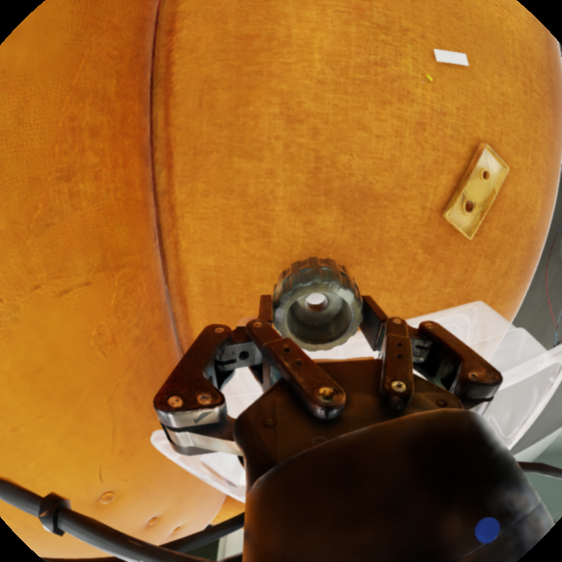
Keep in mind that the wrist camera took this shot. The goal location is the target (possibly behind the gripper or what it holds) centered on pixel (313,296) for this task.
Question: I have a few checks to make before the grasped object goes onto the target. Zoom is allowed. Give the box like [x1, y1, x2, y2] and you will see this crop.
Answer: [230, 240, 380, 390]
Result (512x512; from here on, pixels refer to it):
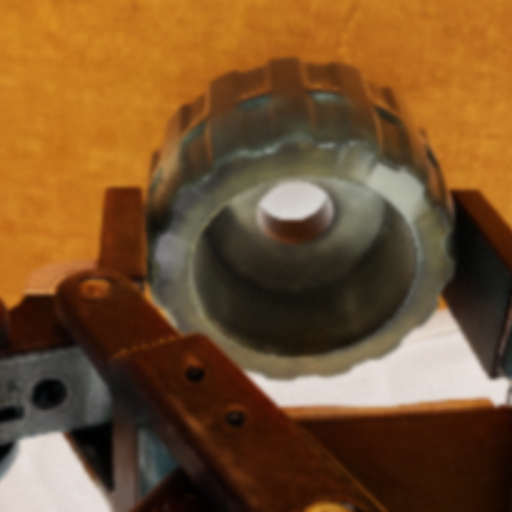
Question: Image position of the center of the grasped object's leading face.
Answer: (291, 187)
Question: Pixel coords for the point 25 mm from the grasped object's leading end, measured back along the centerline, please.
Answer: (301, 259)
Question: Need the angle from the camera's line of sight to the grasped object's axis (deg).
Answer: 32°
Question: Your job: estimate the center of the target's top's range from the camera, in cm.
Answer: 20.0 cm
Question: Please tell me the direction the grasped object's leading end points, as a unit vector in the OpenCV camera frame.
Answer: [0.04, -0.48, 0.87]
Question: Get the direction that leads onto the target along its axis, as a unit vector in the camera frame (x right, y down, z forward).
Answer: [0.03, -0.48, 0.88]
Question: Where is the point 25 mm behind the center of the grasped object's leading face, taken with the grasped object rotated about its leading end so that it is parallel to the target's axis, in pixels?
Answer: (303, 259)
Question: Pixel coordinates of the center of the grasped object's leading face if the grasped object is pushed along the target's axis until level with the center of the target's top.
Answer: (286, 153)
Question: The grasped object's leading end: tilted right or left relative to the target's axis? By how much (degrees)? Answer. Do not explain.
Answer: right, 1°
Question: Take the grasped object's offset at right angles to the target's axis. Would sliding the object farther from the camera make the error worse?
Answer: No
